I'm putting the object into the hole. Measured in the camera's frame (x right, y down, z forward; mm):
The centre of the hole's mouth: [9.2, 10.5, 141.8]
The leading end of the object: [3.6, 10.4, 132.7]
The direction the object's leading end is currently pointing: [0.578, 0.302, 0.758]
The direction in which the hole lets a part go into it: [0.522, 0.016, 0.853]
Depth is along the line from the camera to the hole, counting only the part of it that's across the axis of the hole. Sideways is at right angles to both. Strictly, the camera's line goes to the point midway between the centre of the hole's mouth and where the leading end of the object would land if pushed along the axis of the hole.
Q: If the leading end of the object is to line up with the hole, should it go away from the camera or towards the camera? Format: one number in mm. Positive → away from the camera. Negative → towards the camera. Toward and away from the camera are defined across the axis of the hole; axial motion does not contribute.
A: -0.1
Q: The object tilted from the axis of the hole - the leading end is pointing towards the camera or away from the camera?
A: towards
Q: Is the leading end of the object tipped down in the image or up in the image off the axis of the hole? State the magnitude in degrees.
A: down, 17 degrees
